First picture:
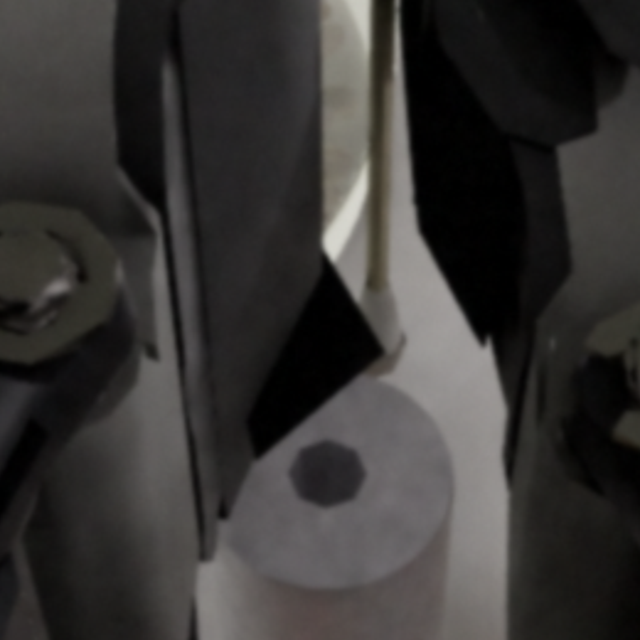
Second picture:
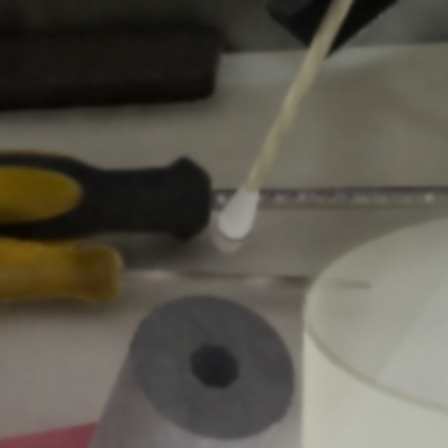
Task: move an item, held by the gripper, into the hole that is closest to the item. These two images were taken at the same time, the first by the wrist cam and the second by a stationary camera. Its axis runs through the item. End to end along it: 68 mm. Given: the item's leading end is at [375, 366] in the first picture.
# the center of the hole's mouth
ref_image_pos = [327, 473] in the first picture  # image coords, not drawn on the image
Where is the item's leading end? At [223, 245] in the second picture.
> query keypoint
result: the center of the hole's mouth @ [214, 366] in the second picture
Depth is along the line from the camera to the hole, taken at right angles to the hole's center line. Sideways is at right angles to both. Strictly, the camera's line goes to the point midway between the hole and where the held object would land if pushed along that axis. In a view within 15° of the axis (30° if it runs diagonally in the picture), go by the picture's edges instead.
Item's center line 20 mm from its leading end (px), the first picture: [378, 234]
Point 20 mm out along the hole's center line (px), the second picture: [252, 294]
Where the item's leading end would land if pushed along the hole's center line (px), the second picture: [175, 349]
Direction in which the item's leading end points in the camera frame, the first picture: [0.01, 0.72, 0.70]
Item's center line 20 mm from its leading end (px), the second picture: [268, 153]
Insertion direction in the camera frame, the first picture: [0.01, 0.71, 0.71]
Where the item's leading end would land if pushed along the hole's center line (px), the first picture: [372, 513]

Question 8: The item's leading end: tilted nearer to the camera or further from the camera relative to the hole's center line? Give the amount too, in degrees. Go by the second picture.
1 degree further

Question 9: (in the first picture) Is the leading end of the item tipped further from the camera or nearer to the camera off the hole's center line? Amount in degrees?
1 degree nearer
